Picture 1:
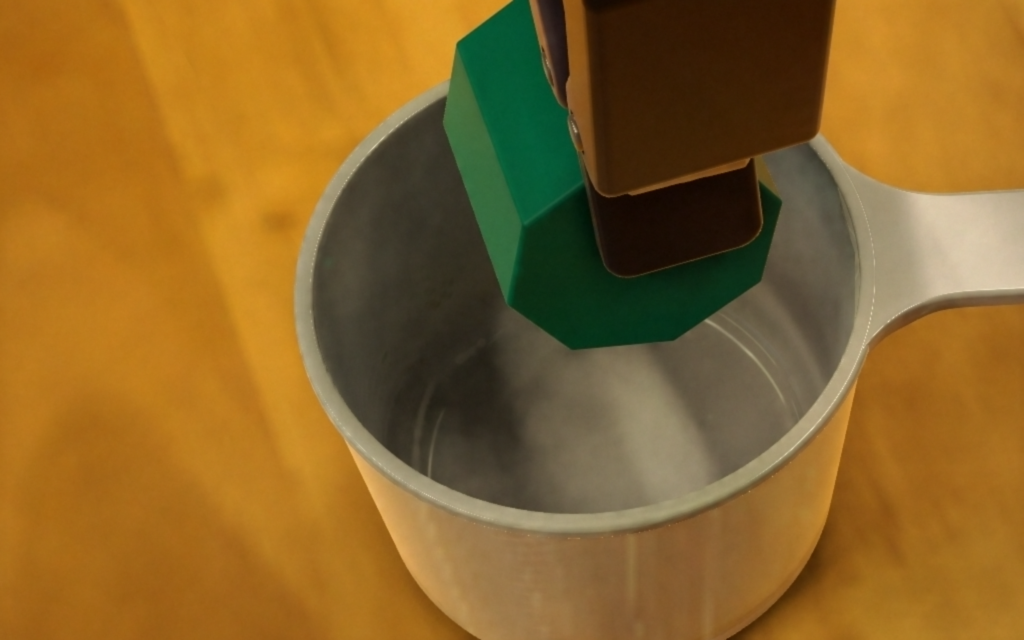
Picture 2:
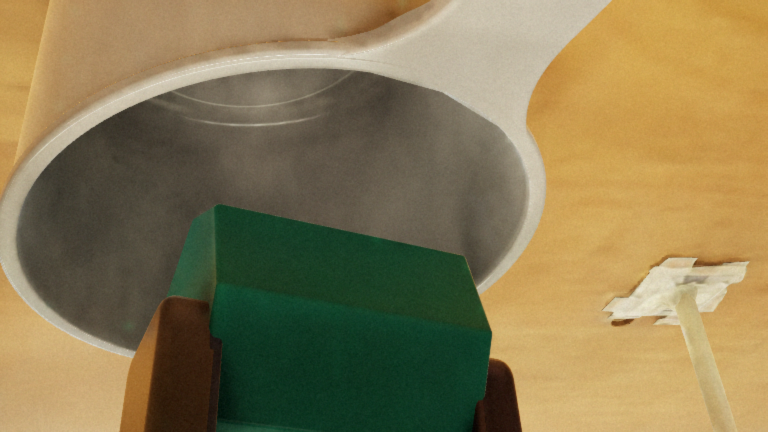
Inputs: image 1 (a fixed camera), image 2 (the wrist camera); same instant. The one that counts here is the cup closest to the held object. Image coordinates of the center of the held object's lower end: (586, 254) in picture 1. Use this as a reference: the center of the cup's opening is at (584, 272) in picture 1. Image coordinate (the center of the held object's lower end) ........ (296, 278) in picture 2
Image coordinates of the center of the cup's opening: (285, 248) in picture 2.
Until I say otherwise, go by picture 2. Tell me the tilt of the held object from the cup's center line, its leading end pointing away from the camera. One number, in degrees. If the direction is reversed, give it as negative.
+18

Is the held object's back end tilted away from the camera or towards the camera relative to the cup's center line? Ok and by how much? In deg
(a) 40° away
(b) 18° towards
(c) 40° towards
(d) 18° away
b

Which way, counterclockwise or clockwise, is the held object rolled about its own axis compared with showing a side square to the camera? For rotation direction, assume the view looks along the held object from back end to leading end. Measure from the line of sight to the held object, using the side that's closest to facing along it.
Clockwise

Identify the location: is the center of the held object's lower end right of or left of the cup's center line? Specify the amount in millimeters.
Right, 1.1 mm
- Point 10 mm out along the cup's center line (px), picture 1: (579, 234)
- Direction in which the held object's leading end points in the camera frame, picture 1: [-0.15, 0.68, 0.71]
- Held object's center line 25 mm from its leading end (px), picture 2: (314, 398)
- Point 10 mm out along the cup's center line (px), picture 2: (292, 301)
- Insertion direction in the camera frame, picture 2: [-0.17, -0.81, 0.56]
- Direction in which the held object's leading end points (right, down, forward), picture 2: [-0.18, -0.60, 0.78]
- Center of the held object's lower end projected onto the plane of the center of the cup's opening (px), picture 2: (292, 247)
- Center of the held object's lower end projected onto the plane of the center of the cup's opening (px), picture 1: (589, 276)

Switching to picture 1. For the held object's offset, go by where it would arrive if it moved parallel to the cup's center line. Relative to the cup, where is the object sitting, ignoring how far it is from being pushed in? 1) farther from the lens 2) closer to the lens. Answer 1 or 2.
2

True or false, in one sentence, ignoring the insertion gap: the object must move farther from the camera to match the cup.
True, it must move farther from the camera.

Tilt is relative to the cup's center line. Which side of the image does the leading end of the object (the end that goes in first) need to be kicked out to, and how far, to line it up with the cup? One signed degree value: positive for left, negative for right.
-15°

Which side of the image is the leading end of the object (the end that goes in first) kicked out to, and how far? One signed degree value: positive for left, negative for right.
15°
